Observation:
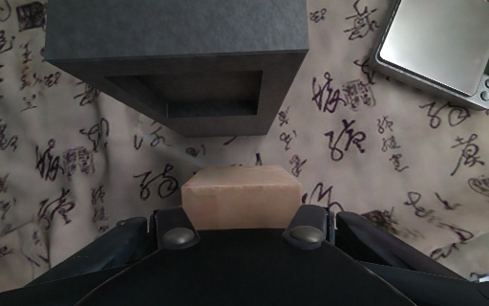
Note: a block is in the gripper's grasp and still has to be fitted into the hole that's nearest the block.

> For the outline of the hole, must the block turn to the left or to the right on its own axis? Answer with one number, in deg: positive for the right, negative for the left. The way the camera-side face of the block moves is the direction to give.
-1.5
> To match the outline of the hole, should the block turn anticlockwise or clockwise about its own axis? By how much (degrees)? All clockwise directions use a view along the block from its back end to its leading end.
anticlockwise, 1.5°
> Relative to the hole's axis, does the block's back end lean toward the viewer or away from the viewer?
away
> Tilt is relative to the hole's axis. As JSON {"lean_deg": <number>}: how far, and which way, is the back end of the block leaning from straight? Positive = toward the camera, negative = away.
{"lean_deg": -11.1}
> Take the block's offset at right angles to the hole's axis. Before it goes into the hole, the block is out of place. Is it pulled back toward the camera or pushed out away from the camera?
Pushed out
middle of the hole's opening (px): (201, 101)
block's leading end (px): (241, 173)
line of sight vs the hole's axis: 70.5°
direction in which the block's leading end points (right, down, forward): [-0.02, -0.99, -0.10]
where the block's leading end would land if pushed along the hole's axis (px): (239, 113)
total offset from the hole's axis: 31.8 mm
